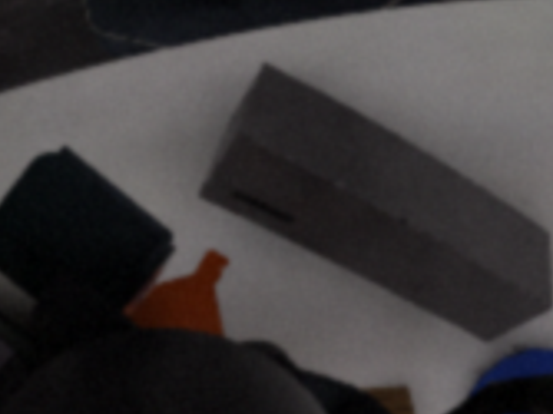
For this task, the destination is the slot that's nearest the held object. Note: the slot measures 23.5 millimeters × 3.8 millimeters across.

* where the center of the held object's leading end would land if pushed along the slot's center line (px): [237, 204]
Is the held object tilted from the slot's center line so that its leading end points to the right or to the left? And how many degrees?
10° right
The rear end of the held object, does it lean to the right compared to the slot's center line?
no
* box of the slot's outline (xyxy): [231, 189, 294, 224]
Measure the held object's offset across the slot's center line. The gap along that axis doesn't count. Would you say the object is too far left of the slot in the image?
Yes
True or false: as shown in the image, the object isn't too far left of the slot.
False
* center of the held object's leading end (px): [219, 255]
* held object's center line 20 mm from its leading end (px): [191, 300]
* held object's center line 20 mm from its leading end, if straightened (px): [201, 306]
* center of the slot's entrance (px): [263, 207]
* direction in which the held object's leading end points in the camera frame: [0.45, -0.71, 0.54]
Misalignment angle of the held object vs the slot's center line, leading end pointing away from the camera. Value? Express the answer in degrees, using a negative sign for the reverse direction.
+3
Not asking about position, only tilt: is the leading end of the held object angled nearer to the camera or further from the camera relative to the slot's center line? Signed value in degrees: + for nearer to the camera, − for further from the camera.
-3
